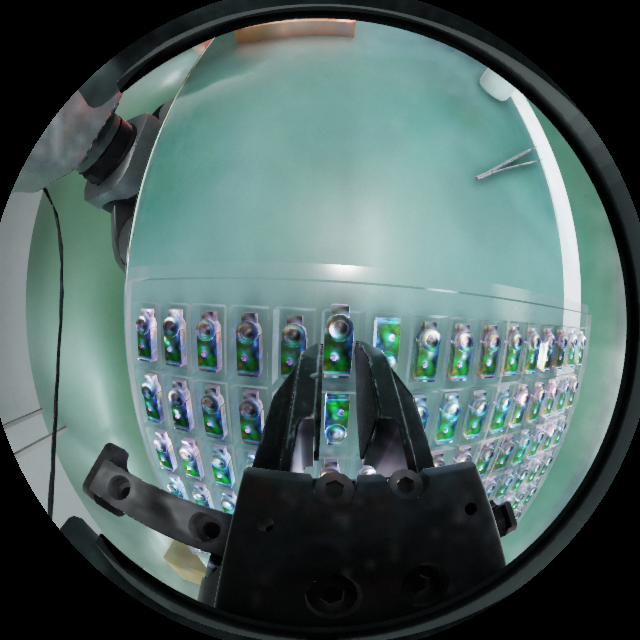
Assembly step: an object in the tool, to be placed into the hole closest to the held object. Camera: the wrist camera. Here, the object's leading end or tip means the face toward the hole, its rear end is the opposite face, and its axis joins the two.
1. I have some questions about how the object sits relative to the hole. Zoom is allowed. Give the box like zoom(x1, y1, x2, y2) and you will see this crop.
zoom(270, 270, 440, 440)
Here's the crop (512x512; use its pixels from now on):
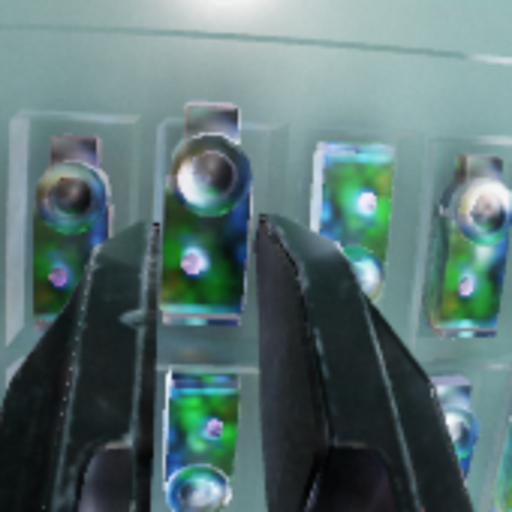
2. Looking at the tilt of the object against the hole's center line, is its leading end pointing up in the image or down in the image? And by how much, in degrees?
5° up
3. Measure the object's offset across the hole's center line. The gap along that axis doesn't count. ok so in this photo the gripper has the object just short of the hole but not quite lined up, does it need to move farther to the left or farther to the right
farther to the right
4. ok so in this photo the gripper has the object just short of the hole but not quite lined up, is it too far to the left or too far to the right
too far to the left
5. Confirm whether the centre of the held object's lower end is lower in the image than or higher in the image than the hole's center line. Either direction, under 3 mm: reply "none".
higher
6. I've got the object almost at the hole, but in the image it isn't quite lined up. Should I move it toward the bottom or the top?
bottom
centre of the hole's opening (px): [216, 243]
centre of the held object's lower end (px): [205, 207]
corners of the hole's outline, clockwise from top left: [157, 115], [289, 122], [270, 361], [144, 357]
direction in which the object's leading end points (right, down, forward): [0.02, -0.15, 0.99]
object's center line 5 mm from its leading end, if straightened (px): [207, 212]
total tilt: 5°
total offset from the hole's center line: 7.1 mm
